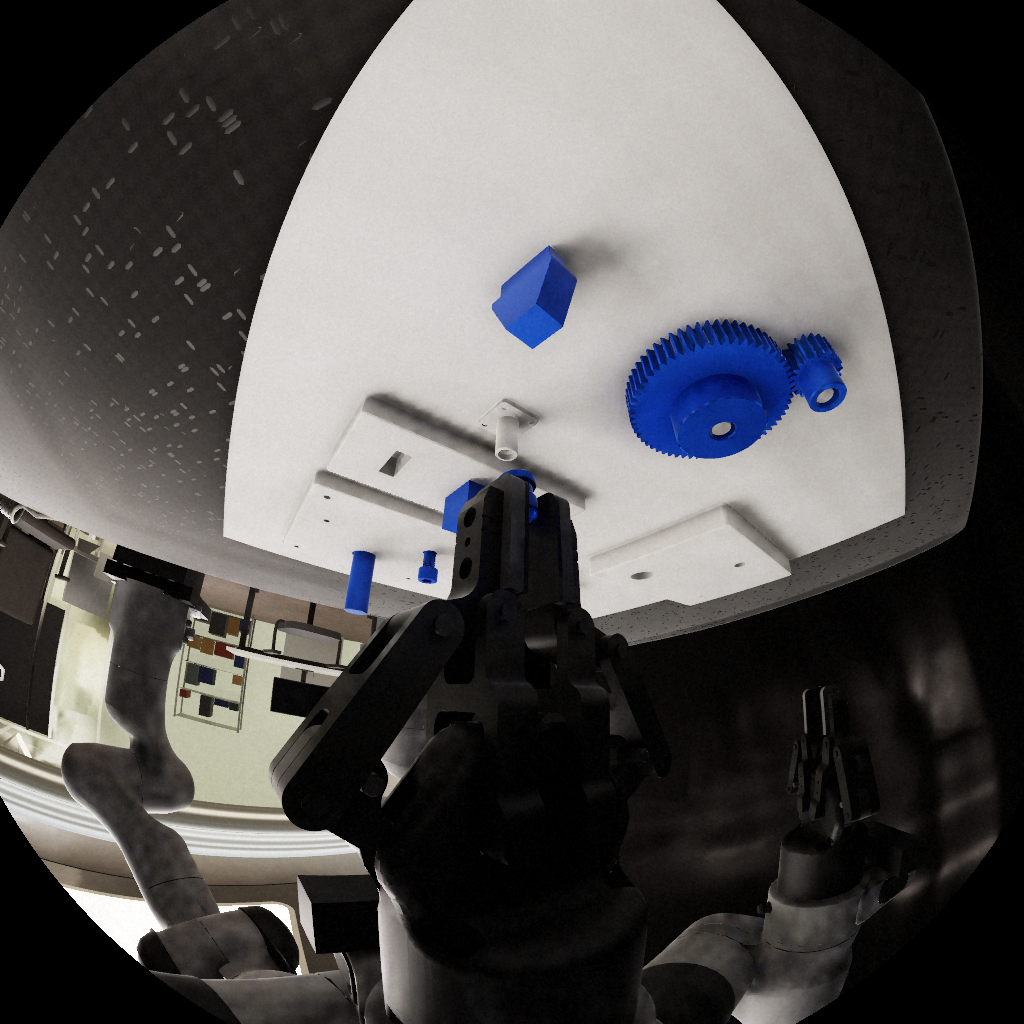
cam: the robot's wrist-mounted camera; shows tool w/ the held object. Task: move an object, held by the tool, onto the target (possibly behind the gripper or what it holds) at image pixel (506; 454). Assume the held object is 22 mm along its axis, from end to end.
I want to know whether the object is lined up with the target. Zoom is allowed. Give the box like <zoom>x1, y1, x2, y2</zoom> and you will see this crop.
<zoom>470, 410, 570, 510</zoom>
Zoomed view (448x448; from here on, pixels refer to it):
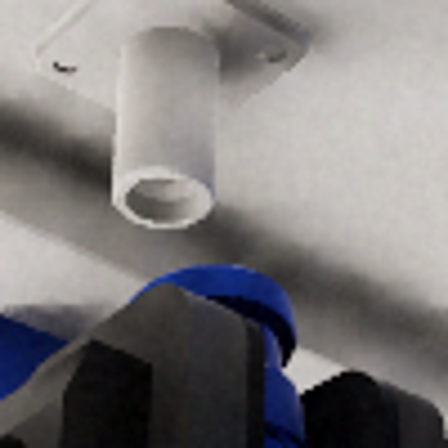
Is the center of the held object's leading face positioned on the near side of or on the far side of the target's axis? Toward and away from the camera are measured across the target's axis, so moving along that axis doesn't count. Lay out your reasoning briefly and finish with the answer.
Leading end at (206, 318), target at (163, 200)
Gap along the axis ≈ 10.1 mm
Pushed straight on, it lands at (208, 213)
Its miss has a component of 11.3 px to the far side
Scale that way ≈ 7.22 px/mm
Offset = 11.3 / 7.22 = 1.6 mm
So: far side
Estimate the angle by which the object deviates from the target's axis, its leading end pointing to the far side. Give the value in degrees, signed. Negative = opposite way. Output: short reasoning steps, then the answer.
Leading end at (206, 318)
10 mm back along its center line: (218, 421)
If it were straight, that would be at (204, 430)
The difference has a component of 8.1 px to the near side
At about 6.42 px/mm, that's 8.1 / 6.42 = 1.3 mm
Its back end leans asin(1.3 / 10) = 7° that way, so its leading end points to the far side
So: 7
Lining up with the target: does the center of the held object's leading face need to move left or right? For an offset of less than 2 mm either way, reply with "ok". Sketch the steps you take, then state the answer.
Leading end at (206, 318), target at (163, 200)
Gap along the axis ≈ 10.1 mm
Pushed straight on, it lands at (208, 213)
Its miss has a component of 44.9 px right
Scale that way ≈ 12.41 px/mm
Offset = 44.9 / 12.41 = 3.6 mm
So: left
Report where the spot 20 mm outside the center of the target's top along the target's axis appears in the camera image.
(156, 418)
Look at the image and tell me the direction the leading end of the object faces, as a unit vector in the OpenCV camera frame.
[-0.08, -0.82, 0.57]
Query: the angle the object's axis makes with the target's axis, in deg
9 deg
